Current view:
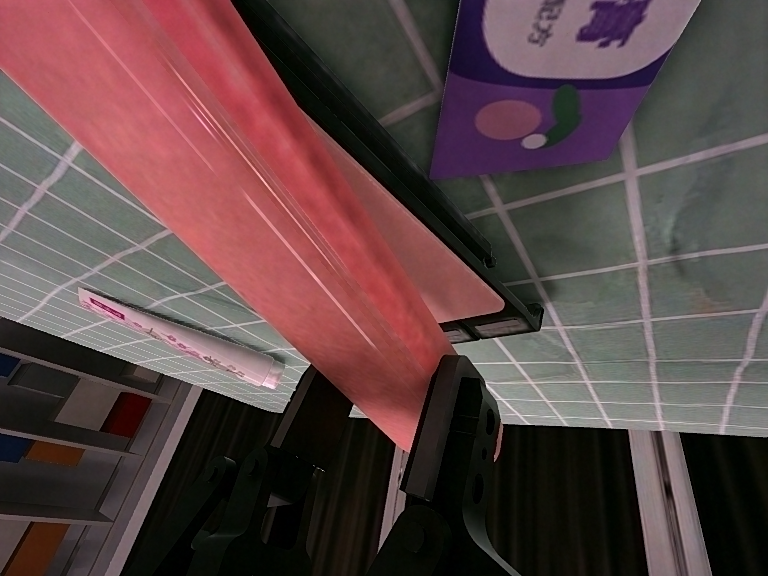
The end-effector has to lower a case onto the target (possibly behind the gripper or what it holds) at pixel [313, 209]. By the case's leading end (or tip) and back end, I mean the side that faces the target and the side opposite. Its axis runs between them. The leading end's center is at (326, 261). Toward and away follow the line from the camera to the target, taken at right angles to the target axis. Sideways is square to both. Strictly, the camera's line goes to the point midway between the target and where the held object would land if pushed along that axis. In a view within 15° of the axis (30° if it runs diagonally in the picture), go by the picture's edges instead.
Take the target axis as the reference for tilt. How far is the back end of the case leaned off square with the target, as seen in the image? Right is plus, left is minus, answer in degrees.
-13°
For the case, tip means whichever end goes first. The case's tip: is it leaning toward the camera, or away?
away
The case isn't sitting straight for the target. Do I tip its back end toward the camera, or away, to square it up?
Away
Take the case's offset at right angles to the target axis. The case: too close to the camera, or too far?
Too close
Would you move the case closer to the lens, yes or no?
No
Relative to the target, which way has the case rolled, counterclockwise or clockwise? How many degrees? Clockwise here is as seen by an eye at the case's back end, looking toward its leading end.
10 degrees clockwise
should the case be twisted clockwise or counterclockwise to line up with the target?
counterclockwise
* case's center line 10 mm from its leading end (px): (308, 287)
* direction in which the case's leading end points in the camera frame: [0.37, -0.73, 0.58]
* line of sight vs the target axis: 52 degrees
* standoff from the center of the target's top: 24 mm
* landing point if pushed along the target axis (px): (346, 198)
